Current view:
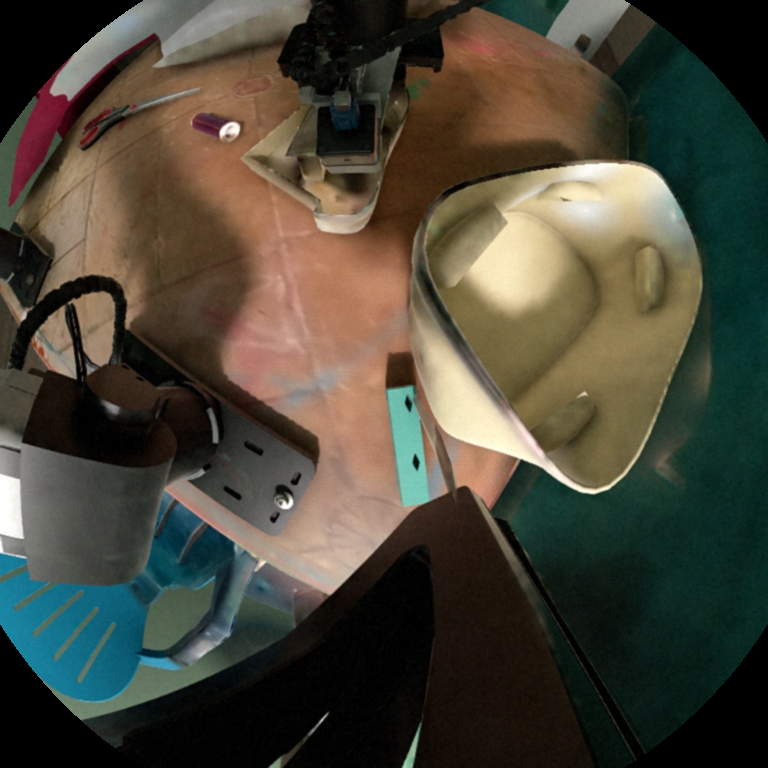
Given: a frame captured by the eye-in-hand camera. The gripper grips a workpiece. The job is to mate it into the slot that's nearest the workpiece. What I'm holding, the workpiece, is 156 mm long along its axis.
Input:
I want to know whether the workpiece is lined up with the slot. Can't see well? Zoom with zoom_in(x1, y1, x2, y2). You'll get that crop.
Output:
zoom_in(350, 360, 450, 460)
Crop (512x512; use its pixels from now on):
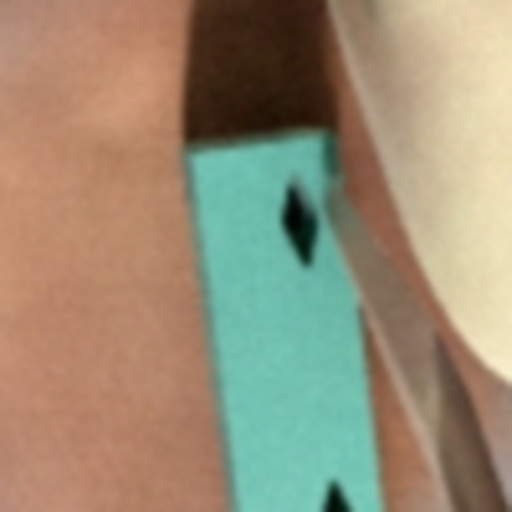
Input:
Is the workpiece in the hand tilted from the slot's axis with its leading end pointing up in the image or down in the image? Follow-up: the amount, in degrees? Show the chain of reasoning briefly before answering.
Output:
Leading end at (332,204)
50 mm back along its center line: (365,287)
If it were straight, that would be at (411,243)
The difference has a component of 44.1 px down in the image
At about 11.62 px/mm, that's 44.1 / 11.62 = 3.8 mm
Its back end leans asin(3.8 / 50) = 4° that way, so its leading end points up in the image
=> up, 4°
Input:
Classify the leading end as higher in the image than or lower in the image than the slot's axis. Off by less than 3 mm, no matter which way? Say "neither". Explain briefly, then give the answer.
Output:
Leading end at (332,204), slot at (300,220)
Gap along the axis ≈ 2.0 mm
Pushed straight in, it lands at (329,203)
Its miss has a component of 16.5 px up in the image
Scale that way ≈ 8.48 px/mm
Offset = 16.5 / 8.48 = 1.9 mm
=> neither
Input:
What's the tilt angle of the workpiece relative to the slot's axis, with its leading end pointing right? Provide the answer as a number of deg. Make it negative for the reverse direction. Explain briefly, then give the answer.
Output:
Leading end at (332,204)
50 mm back along its center line: (365,287)
If it were straight, that would be at (411,243)
The difference has a component of 45.4 px left
At about 11.49 px/mm, that's 45.4 / 11.49 = 4.0 mm
Its back end leans asin(4.0 / 50) = 5° that way, so its leading end points right
=> +5
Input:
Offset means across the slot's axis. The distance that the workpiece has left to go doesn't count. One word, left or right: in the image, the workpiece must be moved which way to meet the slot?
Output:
left
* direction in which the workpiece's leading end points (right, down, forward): [0.04, -0.09, 0.99]
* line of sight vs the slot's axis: 8°
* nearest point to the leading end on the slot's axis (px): (302,221)
